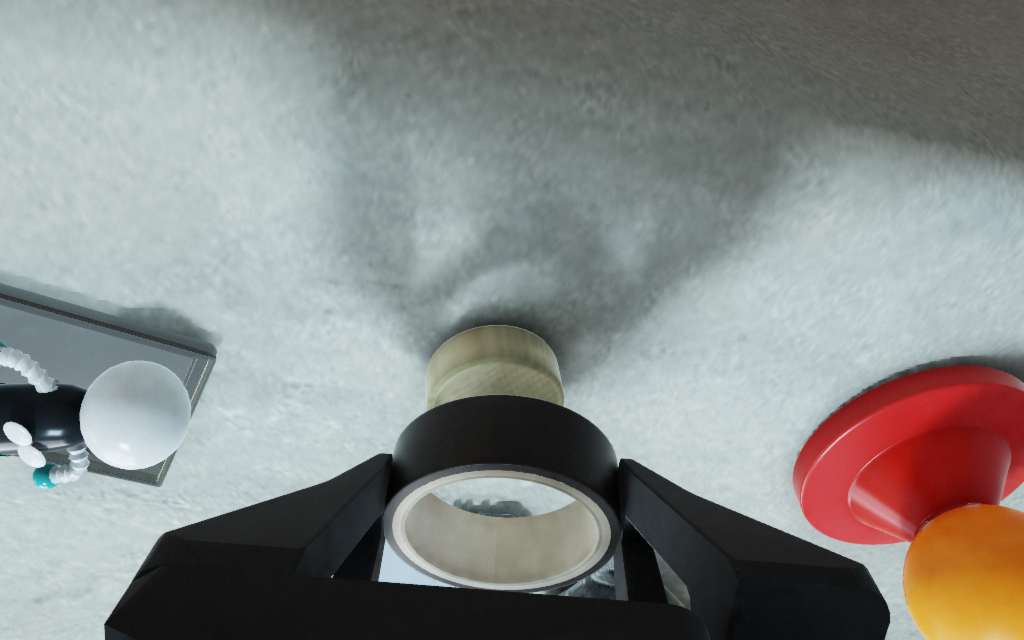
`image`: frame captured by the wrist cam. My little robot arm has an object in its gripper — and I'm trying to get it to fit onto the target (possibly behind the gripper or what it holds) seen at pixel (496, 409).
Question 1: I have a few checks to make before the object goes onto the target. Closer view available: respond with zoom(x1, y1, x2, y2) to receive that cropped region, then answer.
zoom(310, 250, 640, 580)
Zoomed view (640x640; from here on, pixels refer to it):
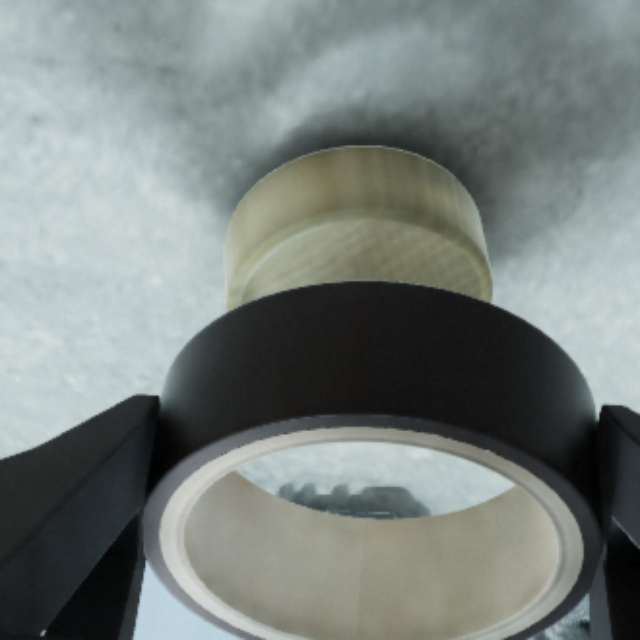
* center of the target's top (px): (361, 309)
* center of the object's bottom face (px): (378, 420)
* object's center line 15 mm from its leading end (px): (371, 536)
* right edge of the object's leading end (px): (596, 418)
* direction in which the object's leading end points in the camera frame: [0.04, -0.70, 0.72]
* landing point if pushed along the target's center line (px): (363, 310)
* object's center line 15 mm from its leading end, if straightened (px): (392, 531)
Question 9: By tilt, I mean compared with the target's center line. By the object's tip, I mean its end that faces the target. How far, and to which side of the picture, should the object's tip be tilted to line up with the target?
9° to the left
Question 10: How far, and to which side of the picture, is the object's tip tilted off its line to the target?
9° to the right
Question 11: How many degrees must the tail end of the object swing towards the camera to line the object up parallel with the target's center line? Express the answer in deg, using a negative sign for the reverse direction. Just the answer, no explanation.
3
